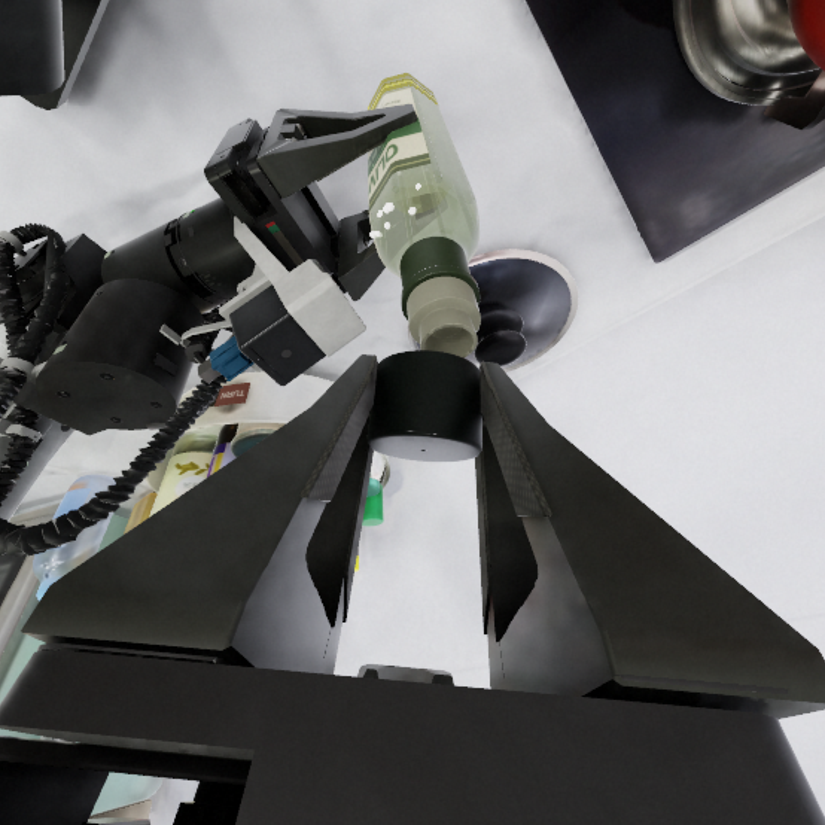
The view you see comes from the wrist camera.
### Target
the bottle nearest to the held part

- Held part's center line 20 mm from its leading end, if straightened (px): x=438, y=435
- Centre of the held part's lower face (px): x=428, y=374
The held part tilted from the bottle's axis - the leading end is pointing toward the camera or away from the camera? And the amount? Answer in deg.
Toward, 12.8°
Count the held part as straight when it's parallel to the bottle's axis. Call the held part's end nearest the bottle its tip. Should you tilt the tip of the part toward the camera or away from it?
away
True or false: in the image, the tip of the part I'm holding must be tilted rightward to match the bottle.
False
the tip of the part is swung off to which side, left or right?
right
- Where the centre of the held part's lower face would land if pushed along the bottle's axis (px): x=422, y=336
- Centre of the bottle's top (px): x=449, y=344
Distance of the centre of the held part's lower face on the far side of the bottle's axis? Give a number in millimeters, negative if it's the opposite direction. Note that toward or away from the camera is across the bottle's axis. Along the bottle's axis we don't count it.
-6.6
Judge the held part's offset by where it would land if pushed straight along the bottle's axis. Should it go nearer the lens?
No
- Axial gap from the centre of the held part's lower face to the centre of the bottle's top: 15.4 mm
